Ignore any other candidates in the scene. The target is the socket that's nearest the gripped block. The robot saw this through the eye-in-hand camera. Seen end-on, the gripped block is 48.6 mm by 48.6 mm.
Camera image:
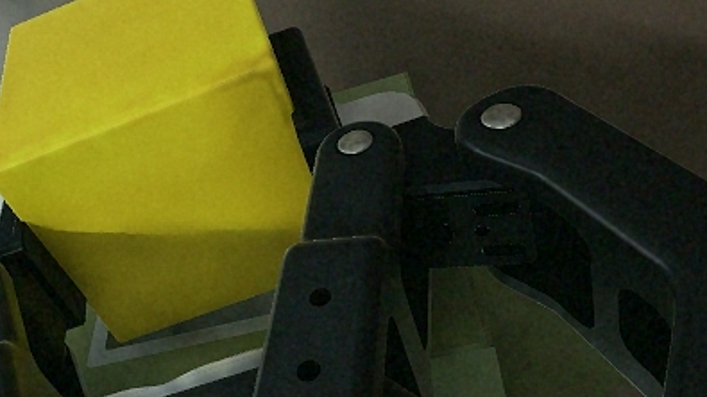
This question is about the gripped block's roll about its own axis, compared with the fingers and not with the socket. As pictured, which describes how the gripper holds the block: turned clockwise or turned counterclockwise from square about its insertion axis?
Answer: It's held turned counterclockwise from square.

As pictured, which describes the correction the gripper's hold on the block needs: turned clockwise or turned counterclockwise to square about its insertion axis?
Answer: It needs to be turned clockwise.

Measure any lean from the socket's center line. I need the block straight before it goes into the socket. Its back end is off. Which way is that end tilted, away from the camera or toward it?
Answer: Toward the camera.

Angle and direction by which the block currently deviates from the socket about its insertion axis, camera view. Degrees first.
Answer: 9° counterclockwise

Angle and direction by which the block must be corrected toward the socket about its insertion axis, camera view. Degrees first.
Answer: 9° clockwise
